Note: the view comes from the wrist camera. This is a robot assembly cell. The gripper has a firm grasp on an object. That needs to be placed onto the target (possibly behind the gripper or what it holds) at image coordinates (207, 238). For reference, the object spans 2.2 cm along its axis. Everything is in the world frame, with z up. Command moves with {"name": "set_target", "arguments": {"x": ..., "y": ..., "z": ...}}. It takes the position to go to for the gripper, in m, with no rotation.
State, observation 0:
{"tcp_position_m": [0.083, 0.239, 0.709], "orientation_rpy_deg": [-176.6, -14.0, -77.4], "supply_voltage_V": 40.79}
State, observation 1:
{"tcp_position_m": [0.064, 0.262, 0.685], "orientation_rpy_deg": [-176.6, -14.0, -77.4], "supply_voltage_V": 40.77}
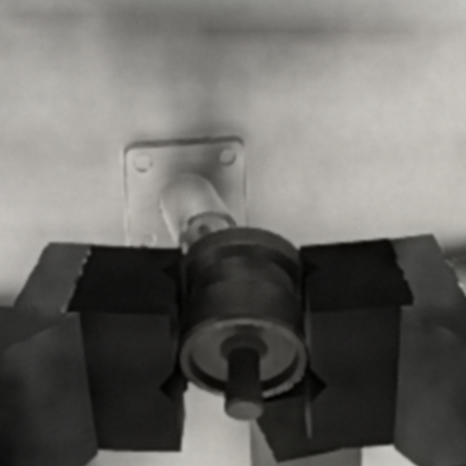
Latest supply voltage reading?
40.77 V

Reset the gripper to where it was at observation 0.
{"name": "set_target", "arguments": {"x": 0.083, "y": 0.239, "z": 0.709}}

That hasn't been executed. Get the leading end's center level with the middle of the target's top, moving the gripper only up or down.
{"name": "set_target", "arguments": {"x": 0.064, "y": 0.262, "z": 0.674}}
